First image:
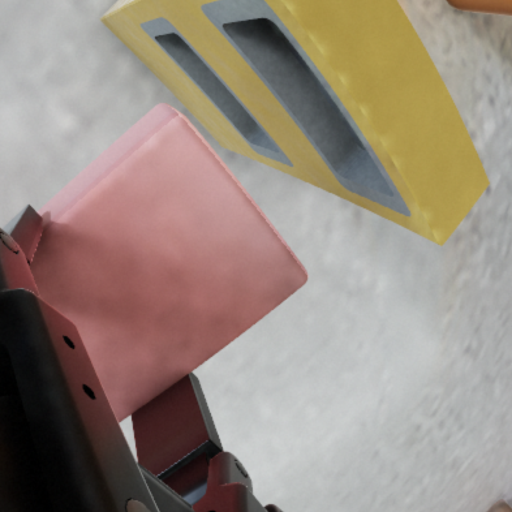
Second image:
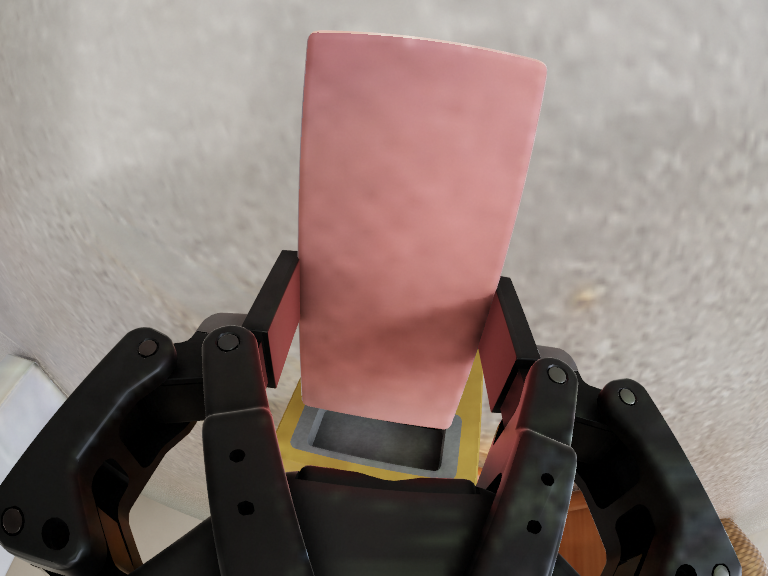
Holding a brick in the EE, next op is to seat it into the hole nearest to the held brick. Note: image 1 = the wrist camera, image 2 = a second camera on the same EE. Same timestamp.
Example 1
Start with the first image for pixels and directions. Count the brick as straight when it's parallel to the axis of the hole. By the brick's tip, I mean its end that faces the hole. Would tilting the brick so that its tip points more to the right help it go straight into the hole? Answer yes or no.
no

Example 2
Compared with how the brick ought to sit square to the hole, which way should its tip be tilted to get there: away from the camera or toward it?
Away from the camera

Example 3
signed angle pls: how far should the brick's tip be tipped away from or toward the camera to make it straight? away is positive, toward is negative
+5°

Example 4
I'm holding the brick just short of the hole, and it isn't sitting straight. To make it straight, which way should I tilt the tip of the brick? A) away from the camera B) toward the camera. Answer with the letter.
A
